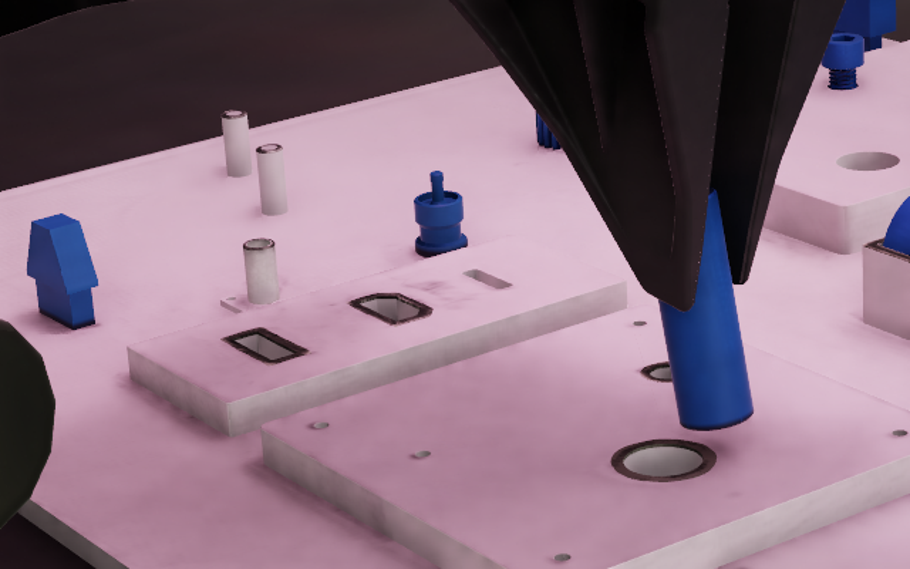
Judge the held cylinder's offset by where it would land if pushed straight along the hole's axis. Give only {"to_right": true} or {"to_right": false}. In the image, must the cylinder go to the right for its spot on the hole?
{"to_right": false}

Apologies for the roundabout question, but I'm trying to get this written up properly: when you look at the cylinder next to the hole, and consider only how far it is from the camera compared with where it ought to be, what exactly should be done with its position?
Move it closer to the camera

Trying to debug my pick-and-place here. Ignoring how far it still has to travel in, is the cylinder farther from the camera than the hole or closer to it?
Farther

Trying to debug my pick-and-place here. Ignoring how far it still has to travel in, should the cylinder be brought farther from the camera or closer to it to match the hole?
Closer

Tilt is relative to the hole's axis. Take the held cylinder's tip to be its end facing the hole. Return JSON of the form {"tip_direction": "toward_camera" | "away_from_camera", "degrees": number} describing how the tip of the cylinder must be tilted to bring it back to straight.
{"tip_direction": "away_from_camera", "degrees": 5}

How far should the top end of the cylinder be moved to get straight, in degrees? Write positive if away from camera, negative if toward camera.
-5°

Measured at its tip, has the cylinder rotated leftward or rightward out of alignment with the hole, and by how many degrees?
Rightward, 7°
